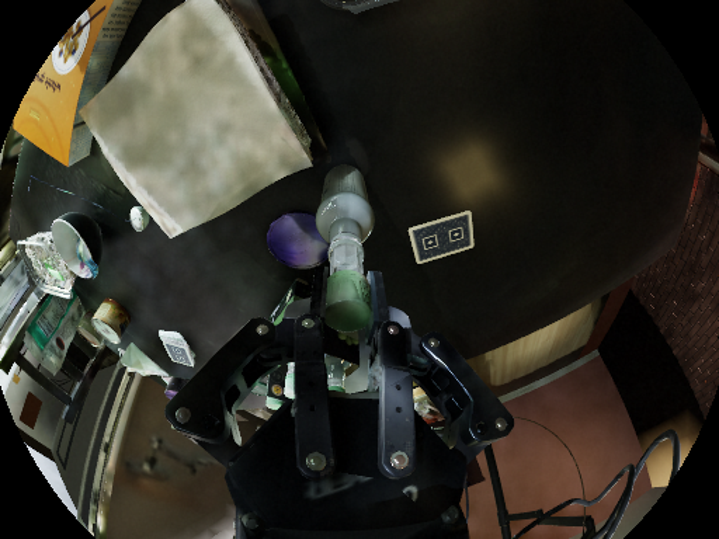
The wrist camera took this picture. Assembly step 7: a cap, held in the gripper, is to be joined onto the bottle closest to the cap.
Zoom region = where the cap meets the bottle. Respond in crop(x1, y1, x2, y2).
crop(260, 190, 410, 340)
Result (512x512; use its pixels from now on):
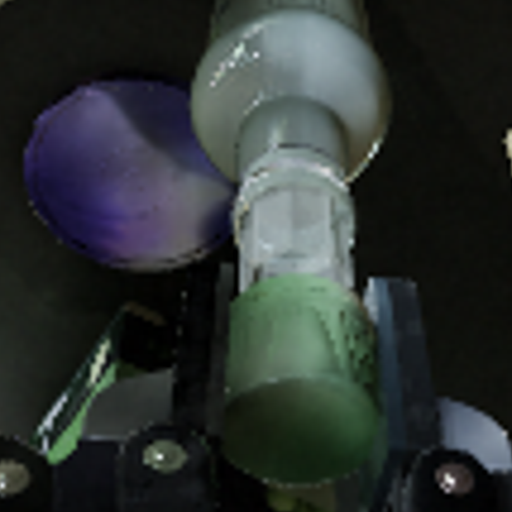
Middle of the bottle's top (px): (295, 289)
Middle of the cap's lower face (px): (297, 332)
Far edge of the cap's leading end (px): (299, 384)
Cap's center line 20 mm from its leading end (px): (299, 423)
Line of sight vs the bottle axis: 41°
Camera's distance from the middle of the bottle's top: 16.0 cm
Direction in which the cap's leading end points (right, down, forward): [-0.05, -0.63, 0.78]
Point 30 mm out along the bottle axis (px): (300, 414)
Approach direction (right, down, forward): [-0.06, -0.64, 0.77]
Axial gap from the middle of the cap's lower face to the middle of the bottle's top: 15 mm
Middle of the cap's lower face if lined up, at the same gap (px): (297, 348)
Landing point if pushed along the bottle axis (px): (295, 272)

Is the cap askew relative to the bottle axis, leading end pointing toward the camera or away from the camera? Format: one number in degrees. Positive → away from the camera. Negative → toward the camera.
1

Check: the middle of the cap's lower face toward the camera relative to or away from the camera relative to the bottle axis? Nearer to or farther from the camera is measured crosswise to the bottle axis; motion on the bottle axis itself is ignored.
Toward

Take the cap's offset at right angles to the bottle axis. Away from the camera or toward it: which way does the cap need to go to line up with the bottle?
away
